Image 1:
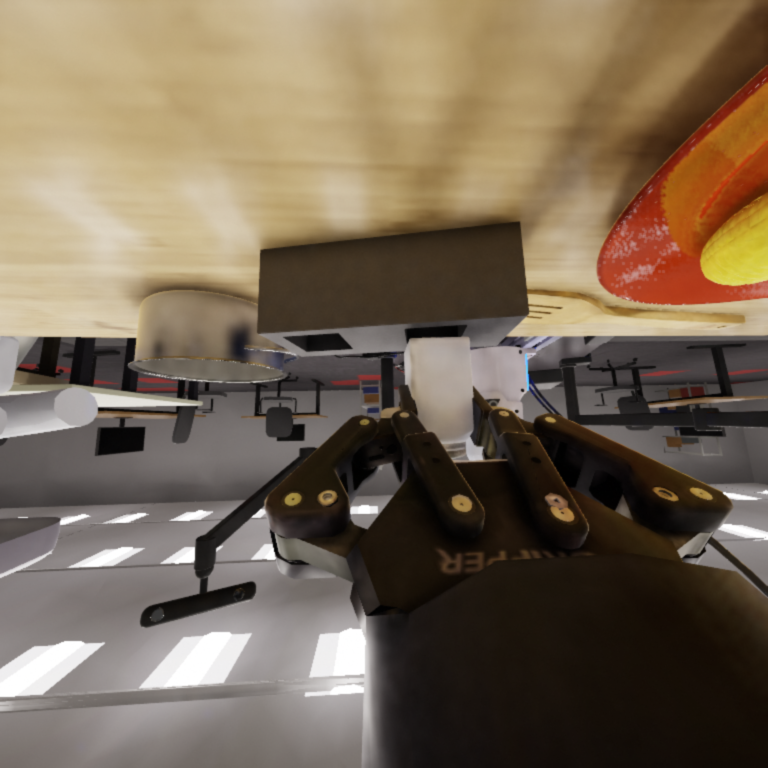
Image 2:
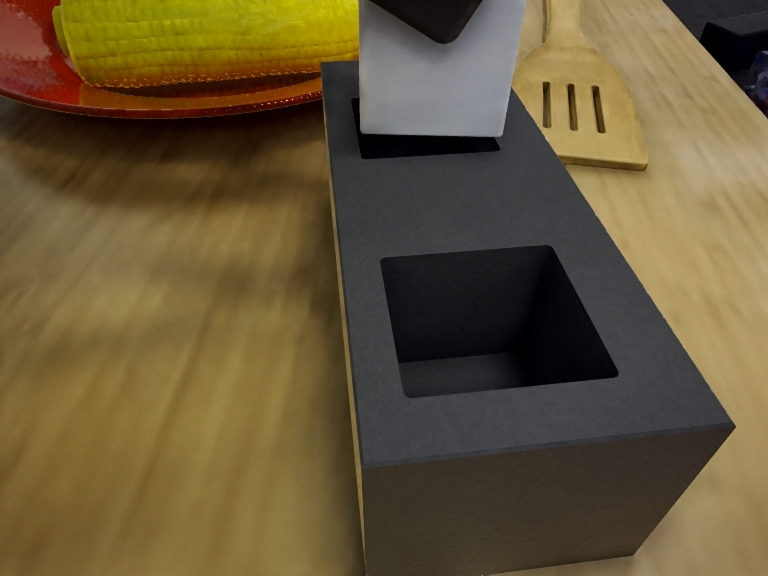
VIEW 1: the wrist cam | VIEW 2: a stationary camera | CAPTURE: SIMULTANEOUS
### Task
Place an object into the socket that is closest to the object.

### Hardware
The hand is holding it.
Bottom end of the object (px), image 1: [433, 345]
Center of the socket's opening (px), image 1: [433, 336]
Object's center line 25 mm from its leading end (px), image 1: [435, 385]
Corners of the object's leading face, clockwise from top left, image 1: [409, 337], [469, 336], [452, 351], [403, 352]
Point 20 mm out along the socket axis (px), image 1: [435, 368]
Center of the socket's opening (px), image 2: [421, 122]
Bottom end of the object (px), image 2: [428, 105]
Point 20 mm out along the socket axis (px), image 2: [424, 49]
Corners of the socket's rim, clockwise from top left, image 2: [350, 98], [470, 92], [501, 151], [361, 159]
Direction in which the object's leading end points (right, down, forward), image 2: [-0.02, 0.72, 0.69]
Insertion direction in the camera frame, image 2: [0.00, 0.72, 0.69]
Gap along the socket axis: 5.1 mm
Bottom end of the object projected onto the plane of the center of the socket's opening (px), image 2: [427, 123]
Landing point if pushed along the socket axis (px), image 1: [433, 337]
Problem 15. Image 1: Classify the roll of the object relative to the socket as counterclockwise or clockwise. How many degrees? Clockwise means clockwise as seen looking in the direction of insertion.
8° clockwise
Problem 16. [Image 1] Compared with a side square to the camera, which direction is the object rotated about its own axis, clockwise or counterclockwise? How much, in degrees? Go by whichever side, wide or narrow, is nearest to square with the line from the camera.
12° clockwise
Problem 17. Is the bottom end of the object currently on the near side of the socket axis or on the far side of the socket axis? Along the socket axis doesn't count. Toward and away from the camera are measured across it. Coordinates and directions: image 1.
Far side
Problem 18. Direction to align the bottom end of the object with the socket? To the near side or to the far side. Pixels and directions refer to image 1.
Near side
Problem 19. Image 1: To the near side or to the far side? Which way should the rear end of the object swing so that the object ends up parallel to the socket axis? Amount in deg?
1° to the near side
